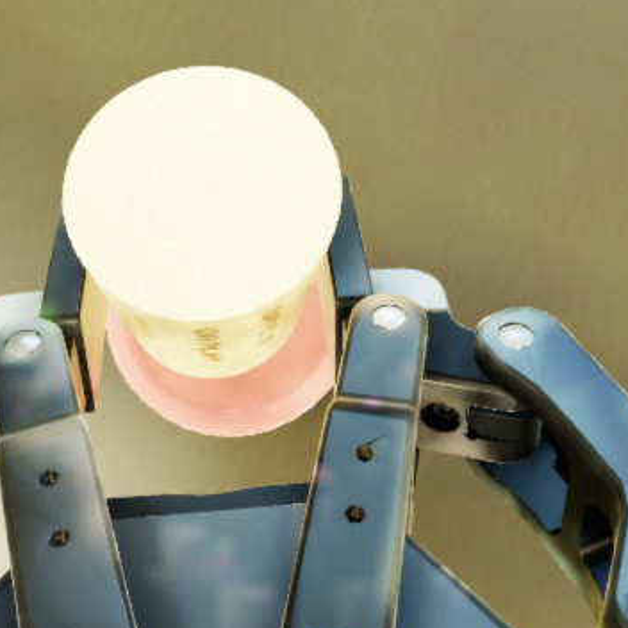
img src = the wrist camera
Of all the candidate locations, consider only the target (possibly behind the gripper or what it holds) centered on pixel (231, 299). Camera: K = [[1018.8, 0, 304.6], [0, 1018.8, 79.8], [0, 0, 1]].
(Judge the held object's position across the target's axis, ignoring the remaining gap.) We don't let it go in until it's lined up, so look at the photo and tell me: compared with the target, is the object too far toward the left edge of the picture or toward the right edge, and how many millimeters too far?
Toward the left edge, 3.3 mm
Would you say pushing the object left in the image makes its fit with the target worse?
Yes
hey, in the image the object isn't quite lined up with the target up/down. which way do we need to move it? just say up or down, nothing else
down
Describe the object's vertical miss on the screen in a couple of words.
Too far up
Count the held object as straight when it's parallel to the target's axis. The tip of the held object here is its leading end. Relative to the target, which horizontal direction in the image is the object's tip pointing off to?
Left
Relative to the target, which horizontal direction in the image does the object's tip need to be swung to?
Right
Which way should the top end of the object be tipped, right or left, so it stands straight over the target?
It should be tipped left.
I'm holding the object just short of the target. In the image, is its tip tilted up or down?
Down
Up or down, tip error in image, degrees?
Down 7°
